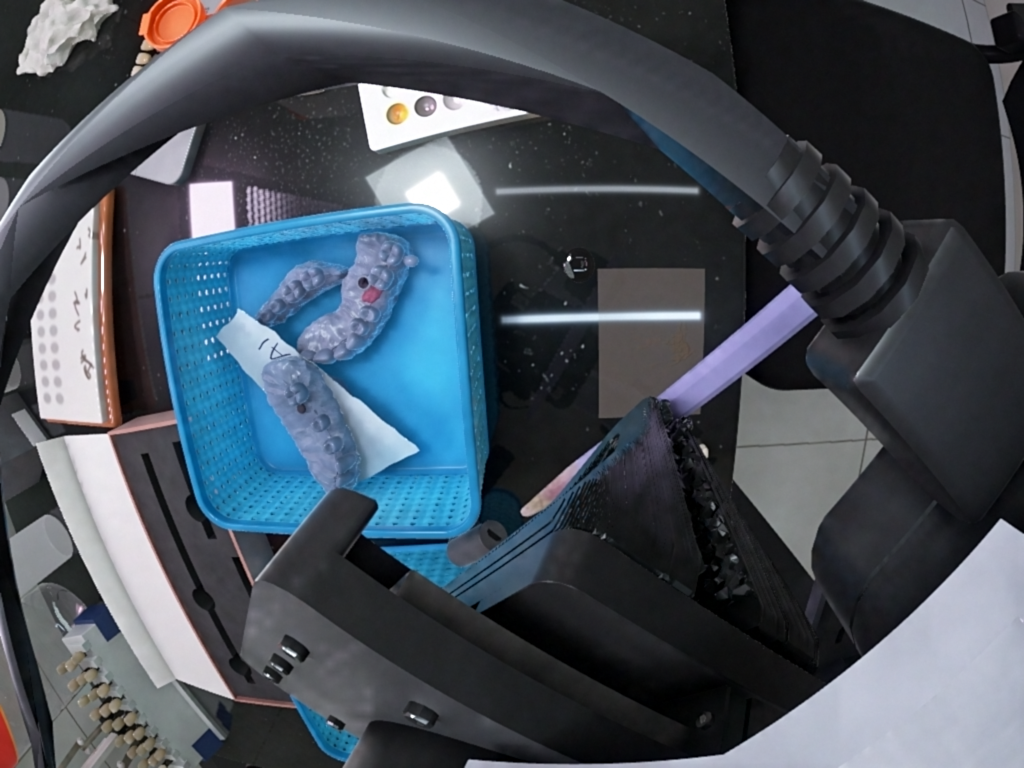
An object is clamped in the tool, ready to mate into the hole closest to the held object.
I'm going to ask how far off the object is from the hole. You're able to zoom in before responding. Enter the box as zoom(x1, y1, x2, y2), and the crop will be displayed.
zoom(440, 410, 590, 560)
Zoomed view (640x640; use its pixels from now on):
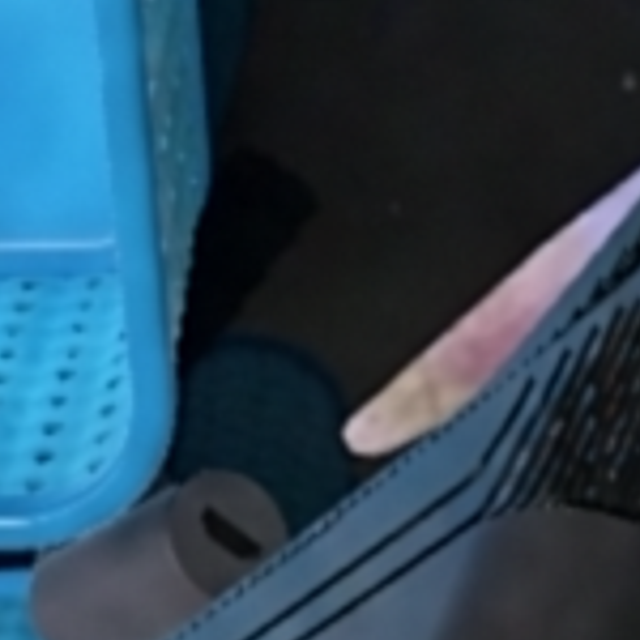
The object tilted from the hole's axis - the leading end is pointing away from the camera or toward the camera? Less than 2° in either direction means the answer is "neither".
away
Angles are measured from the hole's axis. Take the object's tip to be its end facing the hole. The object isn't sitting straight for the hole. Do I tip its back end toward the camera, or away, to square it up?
Away
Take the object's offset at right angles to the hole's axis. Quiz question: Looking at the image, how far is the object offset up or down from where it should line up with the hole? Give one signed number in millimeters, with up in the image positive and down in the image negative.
+2 mm
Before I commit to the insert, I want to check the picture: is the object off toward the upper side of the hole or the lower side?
It's off toward the upper side in the picture.
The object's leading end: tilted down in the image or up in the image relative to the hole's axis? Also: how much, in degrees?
down, 3°
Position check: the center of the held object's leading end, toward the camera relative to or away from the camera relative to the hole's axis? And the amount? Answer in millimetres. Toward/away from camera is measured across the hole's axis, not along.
away, 1 mm
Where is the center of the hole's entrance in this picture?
(229, 537)
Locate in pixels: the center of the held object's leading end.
(354, 446)
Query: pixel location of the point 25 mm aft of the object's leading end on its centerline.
(490, 352)
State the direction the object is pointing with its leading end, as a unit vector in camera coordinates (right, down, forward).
[-0.44, 0.51, 0.74]
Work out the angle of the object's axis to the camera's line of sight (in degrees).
33°
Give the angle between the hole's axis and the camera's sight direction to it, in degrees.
36°
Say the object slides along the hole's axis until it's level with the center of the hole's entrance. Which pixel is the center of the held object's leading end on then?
(224, 514)
